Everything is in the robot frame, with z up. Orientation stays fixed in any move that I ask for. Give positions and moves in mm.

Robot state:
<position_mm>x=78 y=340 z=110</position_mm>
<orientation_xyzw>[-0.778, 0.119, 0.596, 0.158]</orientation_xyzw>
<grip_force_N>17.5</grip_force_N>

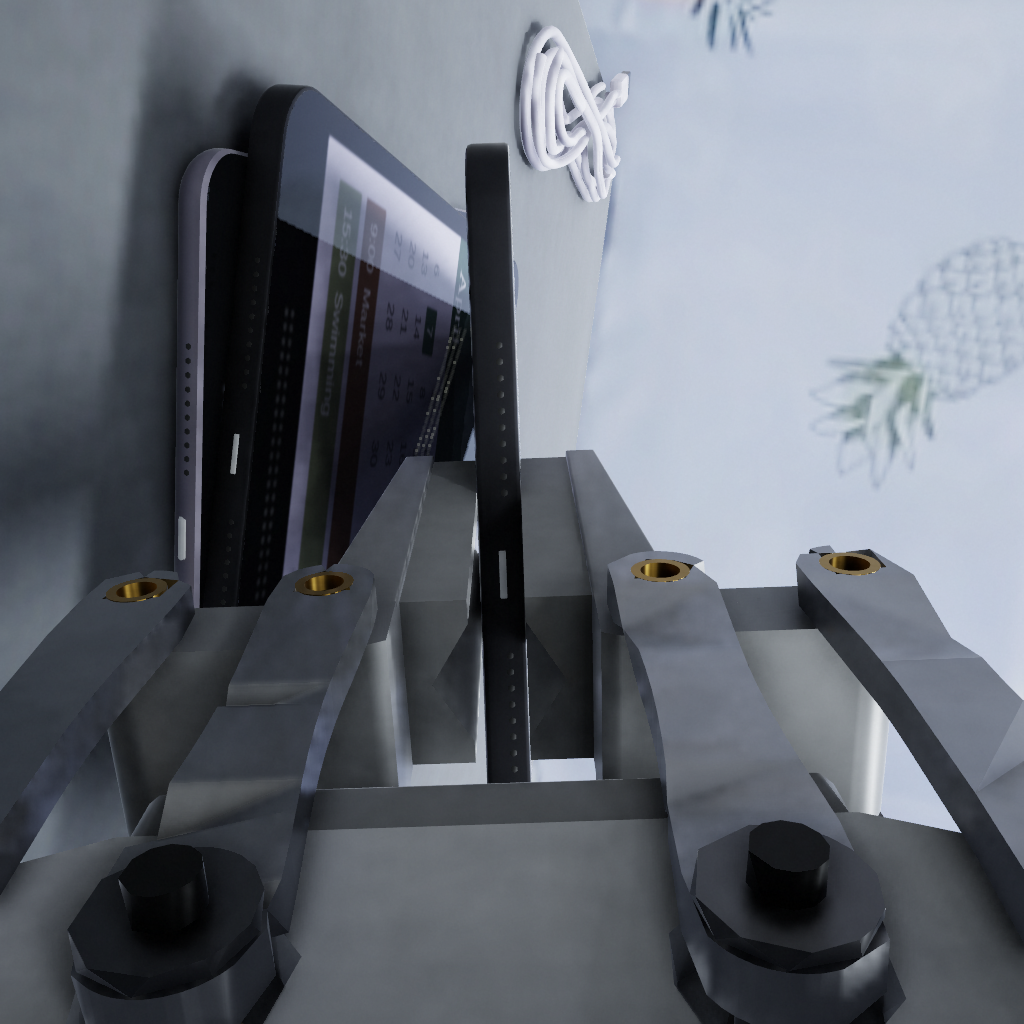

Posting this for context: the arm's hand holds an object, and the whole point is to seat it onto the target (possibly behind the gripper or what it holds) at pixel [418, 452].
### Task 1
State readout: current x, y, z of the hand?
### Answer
x=78 y=340 z=110

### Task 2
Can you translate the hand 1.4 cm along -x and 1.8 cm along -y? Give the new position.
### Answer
x=64 y=322 z=110

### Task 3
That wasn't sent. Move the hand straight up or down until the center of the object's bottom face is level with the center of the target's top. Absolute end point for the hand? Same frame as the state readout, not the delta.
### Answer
x=78 y=340 z=81
